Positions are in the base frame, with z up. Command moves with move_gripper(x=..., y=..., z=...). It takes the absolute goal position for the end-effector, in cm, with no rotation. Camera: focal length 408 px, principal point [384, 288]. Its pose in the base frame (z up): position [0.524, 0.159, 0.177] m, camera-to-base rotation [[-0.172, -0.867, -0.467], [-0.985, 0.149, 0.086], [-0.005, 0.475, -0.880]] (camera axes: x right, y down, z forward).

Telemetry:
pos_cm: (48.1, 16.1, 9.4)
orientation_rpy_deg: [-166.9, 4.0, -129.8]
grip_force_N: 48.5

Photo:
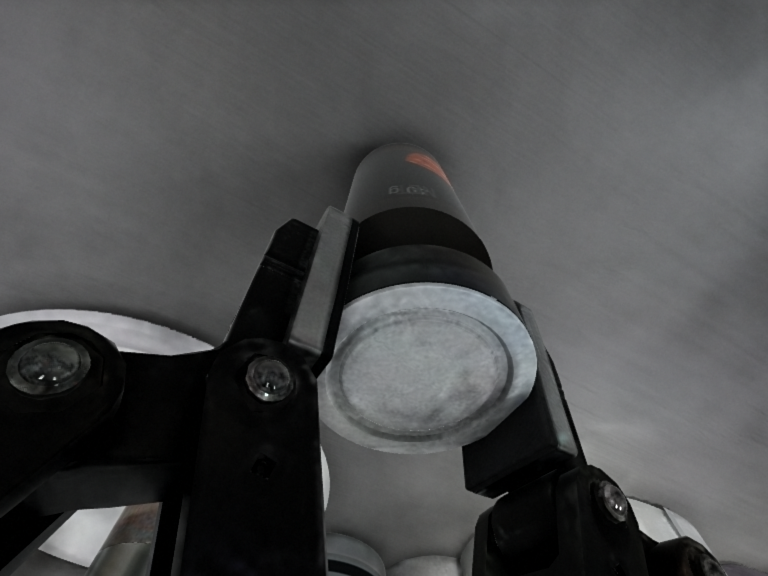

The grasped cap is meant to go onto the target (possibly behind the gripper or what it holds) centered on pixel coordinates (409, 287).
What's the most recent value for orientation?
[-166.9, 4.0, -129.8]
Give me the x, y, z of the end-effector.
(48.1, 16.1, 9.4)
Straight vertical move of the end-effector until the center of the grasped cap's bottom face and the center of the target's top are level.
move_gripper(x=48.1, y=16.1, z=7.4)
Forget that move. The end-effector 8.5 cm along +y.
move_gripper(x=48.1, y=24.6, z=9.4)
